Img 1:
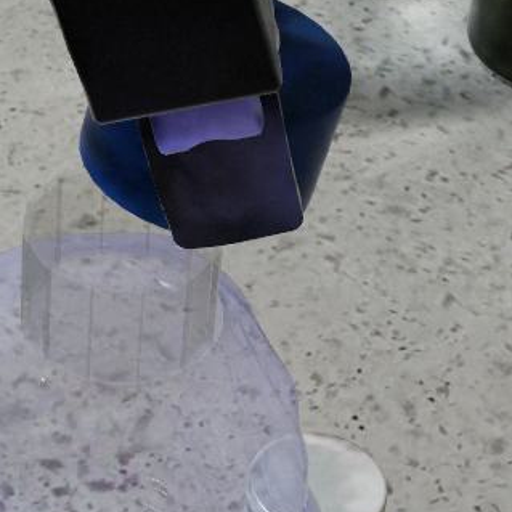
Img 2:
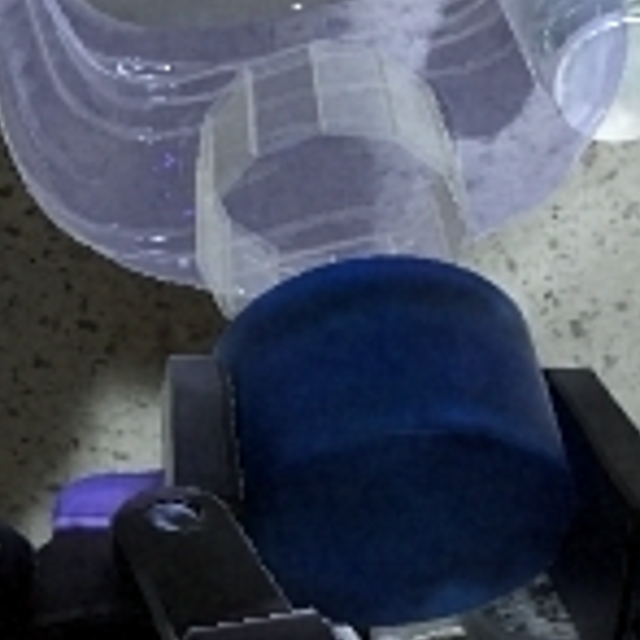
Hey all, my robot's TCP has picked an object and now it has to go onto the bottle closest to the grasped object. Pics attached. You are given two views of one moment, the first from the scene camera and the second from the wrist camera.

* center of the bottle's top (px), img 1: (123, 225)
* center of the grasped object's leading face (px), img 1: (193, 170)
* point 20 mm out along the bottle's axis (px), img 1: (129, 135)
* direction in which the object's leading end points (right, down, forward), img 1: [-0.21, 0.78, 0.59]
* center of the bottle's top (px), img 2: (334, 246)
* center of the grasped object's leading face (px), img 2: (367, 363)
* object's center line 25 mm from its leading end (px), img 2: (396, 529)
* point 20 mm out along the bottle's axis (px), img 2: (347, 343)
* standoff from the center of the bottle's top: 9.0 mm
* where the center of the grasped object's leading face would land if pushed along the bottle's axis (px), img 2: (360, 320)
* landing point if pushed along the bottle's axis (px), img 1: (190, 209)
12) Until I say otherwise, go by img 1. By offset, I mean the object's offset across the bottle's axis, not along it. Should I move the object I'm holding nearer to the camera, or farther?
I should move it nearer.
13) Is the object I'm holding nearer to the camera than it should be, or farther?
It's farther than it should be.
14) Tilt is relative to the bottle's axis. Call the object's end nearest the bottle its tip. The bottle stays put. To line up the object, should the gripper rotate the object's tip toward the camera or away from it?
Rotate the tip 4° away from the camera.
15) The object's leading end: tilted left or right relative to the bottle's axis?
left
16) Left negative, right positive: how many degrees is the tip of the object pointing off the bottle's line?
-11°
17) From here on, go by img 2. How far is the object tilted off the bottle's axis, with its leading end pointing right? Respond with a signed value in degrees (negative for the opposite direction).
-1
